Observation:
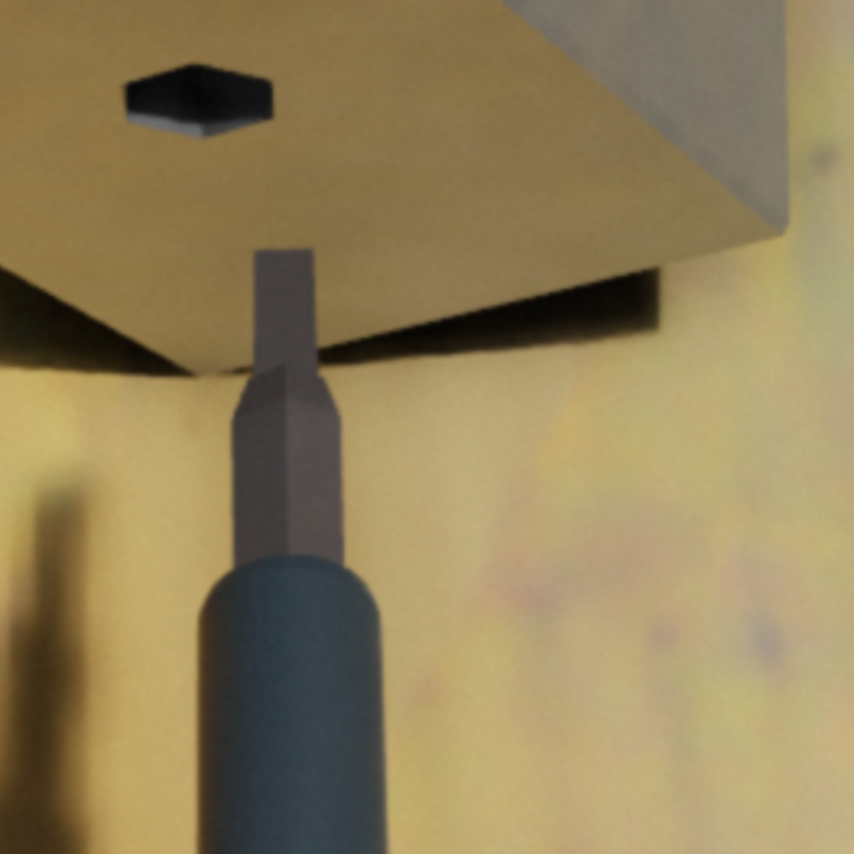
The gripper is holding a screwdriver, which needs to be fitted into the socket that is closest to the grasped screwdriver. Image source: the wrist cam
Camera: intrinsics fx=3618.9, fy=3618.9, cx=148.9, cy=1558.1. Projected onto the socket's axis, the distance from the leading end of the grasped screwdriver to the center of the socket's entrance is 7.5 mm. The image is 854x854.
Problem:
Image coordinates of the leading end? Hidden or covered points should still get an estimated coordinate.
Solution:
(284, 252)

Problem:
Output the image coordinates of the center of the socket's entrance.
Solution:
(198, 101)

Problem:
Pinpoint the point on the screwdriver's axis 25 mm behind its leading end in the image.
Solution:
(291, 767)

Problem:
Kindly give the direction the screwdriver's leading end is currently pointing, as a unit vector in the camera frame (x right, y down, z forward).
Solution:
[0.00, -0.92, 0.38]

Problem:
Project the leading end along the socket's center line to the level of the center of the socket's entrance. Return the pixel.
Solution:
(280, 70)

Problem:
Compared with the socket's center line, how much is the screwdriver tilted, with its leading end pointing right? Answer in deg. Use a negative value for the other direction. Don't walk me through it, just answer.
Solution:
0

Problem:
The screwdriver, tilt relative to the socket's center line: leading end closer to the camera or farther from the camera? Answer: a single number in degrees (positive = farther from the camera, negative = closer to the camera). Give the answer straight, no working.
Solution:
21

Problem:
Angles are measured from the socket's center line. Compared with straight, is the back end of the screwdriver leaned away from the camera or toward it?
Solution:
Toward the camera

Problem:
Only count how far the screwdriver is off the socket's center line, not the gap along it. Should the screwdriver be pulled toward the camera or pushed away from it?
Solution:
pushed

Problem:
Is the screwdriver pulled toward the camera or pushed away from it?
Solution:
pulled
